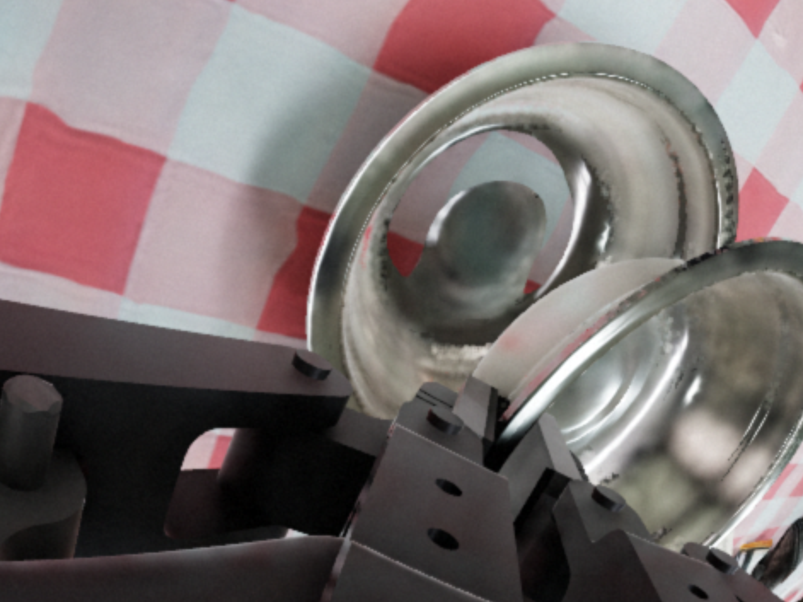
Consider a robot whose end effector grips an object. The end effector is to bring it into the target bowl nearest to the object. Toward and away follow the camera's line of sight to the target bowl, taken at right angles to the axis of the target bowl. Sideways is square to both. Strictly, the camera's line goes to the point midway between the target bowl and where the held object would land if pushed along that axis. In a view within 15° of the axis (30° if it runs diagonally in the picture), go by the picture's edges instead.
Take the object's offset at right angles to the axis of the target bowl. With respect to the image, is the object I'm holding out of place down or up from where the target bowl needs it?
down

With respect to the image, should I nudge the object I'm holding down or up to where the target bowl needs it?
up

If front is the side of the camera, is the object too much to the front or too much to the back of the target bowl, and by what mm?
Too much to the back, 25.3 mm.
